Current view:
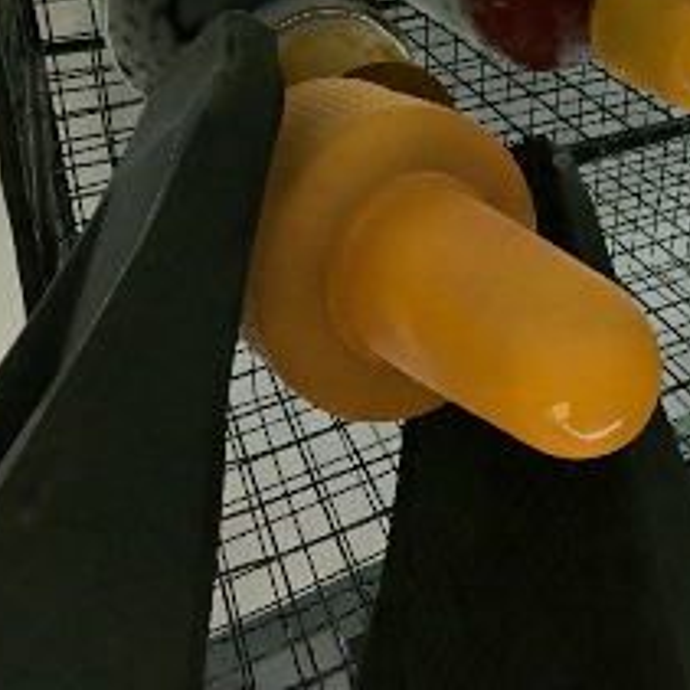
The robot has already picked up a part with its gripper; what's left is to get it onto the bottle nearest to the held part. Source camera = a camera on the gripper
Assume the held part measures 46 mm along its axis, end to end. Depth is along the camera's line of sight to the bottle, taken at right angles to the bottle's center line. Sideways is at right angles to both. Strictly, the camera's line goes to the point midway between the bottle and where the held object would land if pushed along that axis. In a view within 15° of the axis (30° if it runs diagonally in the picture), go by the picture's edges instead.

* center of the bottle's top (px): (374, 152)
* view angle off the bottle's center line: 37 deg
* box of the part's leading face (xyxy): [188, 77, 448, 355]
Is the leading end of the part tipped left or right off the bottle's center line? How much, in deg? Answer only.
left, 10 deg
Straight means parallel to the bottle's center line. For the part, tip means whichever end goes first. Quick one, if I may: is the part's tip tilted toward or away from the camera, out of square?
Away
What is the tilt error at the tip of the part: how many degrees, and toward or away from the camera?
12° away from the camera
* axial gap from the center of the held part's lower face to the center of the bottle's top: 9.5 mm
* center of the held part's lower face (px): (328, 216)
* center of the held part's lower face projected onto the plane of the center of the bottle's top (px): (302, 177)
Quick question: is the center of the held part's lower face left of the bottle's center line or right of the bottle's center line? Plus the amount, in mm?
left, 9.2 mm
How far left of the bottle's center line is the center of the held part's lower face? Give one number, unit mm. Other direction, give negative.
9.2
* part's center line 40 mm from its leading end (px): (552, 369)
